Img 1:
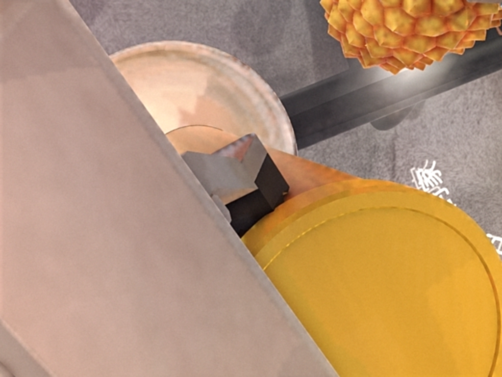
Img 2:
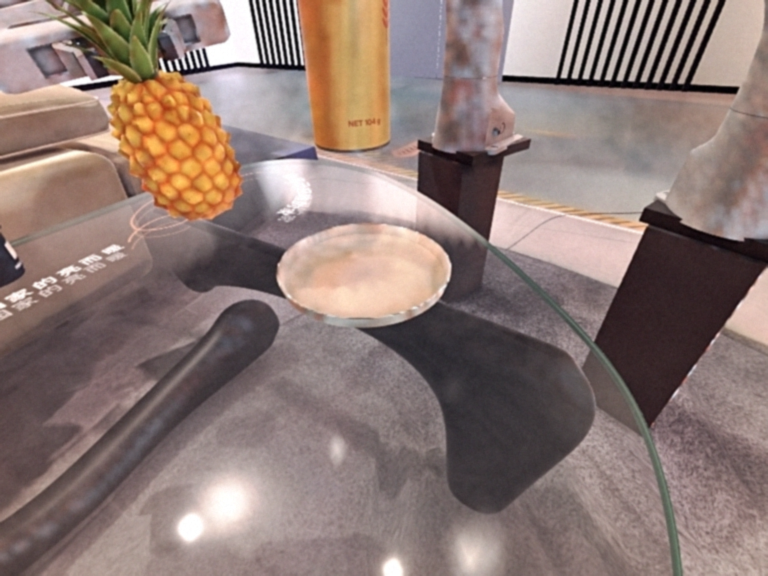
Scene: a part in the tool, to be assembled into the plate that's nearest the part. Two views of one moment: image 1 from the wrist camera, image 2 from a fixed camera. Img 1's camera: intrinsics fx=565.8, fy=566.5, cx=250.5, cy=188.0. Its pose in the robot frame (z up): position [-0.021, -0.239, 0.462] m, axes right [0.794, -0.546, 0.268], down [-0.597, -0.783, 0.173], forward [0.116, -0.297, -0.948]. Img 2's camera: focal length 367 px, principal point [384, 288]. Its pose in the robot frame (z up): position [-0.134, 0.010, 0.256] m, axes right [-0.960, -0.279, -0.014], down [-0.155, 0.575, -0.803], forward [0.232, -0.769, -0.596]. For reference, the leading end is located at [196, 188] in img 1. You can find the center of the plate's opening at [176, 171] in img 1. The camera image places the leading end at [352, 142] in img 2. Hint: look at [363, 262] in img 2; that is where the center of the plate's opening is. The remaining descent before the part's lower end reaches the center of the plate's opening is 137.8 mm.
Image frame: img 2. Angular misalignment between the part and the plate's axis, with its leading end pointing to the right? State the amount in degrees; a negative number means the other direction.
0.1

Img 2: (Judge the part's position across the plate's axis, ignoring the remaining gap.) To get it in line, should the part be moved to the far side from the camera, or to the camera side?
To the far side from the camera, 13.6 mm.

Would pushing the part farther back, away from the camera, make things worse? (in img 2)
No
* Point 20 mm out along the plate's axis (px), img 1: [180, 174]
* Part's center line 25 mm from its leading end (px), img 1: [205, 196]
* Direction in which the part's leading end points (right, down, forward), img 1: [-0.27, -0.17, 0.95]
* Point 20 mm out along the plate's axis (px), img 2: [362, 247]
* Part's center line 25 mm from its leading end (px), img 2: [350, 112]
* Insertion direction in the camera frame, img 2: [0.01, 0.80, 0.60]
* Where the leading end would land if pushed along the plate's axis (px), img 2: [360, 269]
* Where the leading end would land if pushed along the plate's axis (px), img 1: [165, 157]
